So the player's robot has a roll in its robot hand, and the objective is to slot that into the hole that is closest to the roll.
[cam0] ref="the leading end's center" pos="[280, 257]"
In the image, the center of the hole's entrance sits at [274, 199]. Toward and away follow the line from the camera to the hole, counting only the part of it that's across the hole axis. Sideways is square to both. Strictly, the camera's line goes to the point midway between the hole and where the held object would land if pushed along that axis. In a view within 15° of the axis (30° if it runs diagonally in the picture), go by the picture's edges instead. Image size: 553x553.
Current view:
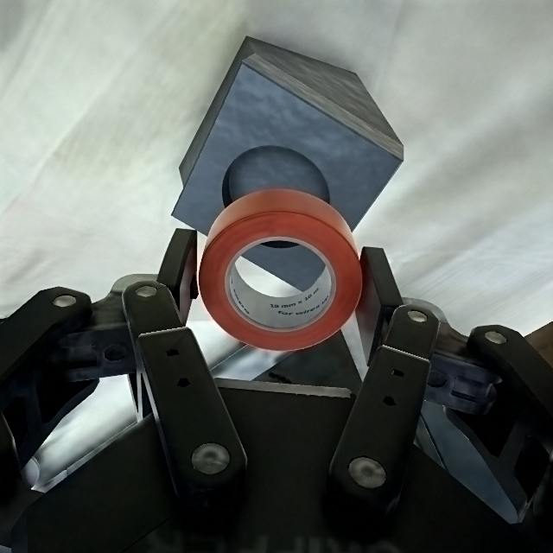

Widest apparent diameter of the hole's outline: 111 px
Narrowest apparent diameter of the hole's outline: 99 px
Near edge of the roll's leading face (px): [312, 192]
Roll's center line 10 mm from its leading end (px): [280, 271]
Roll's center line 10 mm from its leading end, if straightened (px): [274, 271]
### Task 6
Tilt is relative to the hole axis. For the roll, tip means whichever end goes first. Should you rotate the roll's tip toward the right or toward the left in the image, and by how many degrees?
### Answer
Toward the right, 10°
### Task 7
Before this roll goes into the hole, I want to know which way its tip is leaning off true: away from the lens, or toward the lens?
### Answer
Away from the lens
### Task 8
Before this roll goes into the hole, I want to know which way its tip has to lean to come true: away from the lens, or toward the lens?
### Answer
Toward the lens
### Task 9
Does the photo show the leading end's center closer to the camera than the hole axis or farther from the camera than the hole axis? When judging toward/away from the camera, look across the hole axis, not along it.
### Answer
Closer
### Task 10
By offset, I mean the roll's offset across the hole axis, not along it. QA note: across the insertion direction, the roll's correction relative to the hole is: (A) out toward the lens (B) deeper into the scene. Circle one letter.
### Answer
B
